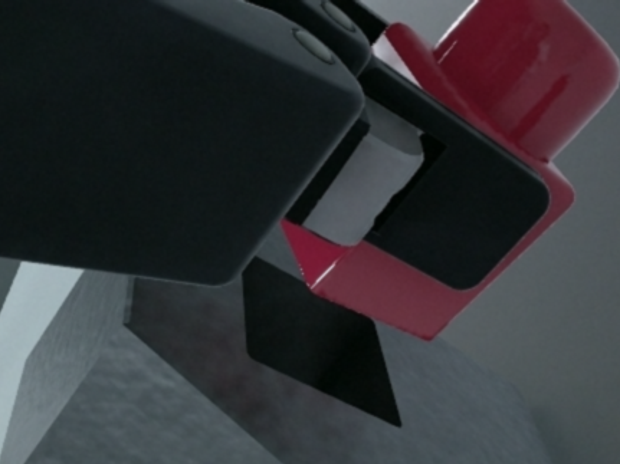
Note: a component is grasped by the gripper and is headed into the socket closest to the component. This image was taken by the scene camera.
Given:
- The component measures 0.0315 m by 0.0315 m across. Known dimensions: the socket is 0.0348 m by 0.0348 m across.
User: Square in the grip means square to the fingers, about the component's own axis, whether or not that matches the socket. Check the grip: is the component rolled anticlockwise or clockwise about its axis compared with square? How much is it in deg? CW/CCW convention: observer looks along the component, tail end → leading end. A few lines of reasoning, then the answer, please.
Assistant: Across its leading end, its midline runs from (282, 231) to (401, 288)
Square in the fingers, that would run from (279, 221) to (405, 298)
So it's rolled about 11° anticlockwise
Answer: anticlockwise, 11 degrees
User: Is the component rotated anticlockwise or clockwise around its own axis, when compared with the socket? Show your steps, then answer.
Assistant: Across its leading end, its midline runs from (282, 231) to (401, 288)
Matched to the socket, that would run from (278, 218) to (406, 300)
So it's rolled about 15° anticlockwise
Answer: anticlockwise
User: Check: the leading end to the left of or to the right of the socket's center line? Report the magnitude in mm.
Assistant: left, 5.2 mm
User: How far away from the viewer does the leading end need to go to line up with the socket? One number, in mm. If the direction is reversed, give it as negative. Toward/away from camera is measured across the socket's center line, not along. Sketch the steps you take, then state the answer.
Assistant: Leading end at (346, 261), socket at (319, 335)
Gap along the axis ≈ 15.3 mm
Pushed straight in, it lands at (298, 318)
Its miss has a component of 0.3 px away from the viewer
Scale that way ≈ 2.3 px/mm
Offset = 0.3 / 2.3 = 0.1 mm
Answer: -0.1
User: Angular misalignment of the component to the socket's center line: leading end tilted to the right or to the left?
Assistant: left
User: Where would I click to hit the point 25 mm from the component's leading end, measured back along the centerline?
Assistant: (437, 162)
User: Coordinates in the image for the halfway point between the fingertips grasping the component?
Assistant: (475, 184)
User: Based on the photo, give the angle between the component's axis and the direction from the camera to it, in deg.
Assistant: 70 degrees
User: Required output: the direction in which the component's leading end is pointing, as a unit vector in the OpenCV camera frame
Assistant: [-0.64, 0.65, 0.41]
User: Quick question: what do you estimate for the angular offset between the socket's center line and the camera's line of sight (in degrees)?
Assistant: 63 degrees
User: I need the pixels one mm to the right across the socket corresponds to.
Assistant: 5.1
